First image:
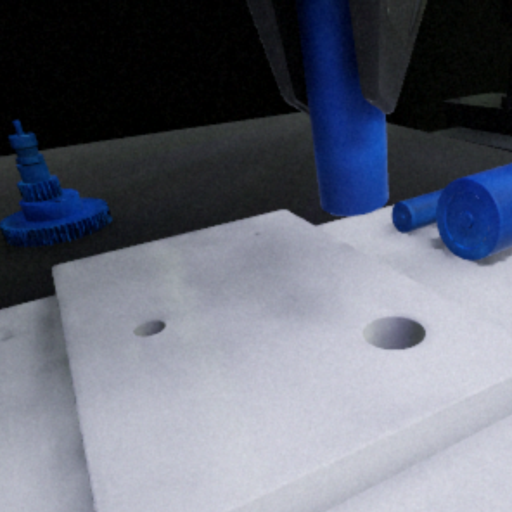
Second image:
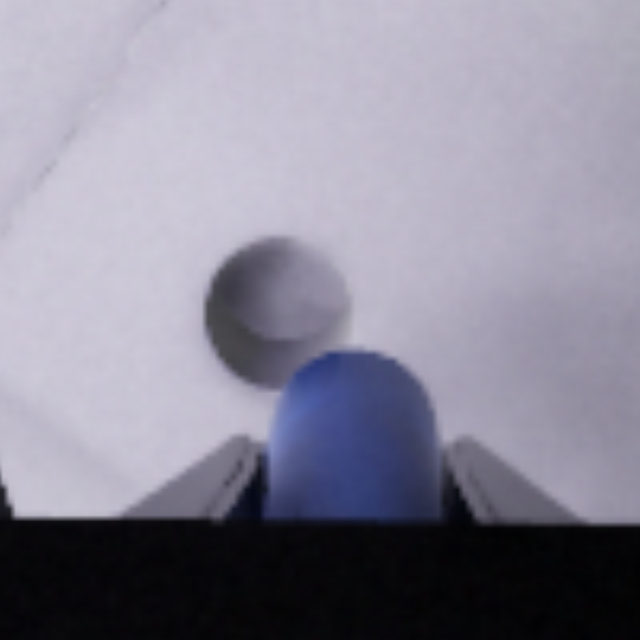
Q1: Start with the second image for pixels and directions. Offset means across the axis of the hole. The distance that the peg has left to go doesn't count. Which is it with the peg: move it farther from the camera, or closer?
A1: Move it farther from the camera, 4 mm.
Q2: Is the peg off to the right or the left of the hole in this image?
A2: The right
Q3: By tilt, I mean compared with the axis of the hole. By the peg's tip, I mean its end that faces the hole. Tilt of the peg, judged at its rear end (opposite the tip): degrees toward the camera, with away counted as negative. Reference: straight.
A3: 6°
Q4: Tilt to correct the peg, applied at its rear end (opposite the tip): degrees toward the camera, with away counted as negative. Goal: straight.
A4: -6°
